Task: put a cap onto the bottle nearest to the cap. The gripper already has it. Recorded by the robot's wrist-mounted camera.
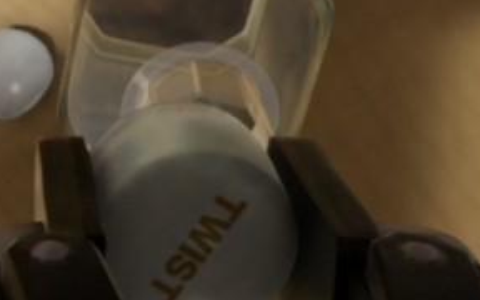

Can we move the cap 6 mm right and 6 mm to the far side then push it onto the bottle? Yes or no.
No. Tilt the cap's tail end 6° left and 3° to the far side, pivoting on its leading end. Then make that move, and guide it straight on.
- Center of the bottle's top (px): [205, 155]
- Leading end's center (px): [173, 193]
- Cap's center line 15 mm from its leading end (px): [187, 230]
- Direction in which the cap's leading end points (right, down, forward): [0.00, -0.27, 0.96]
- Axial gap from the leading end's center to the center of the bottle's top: 28 mm
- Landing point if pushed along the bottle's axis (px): [167, 129]
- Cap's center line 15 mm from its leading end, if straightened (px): [177, 237]
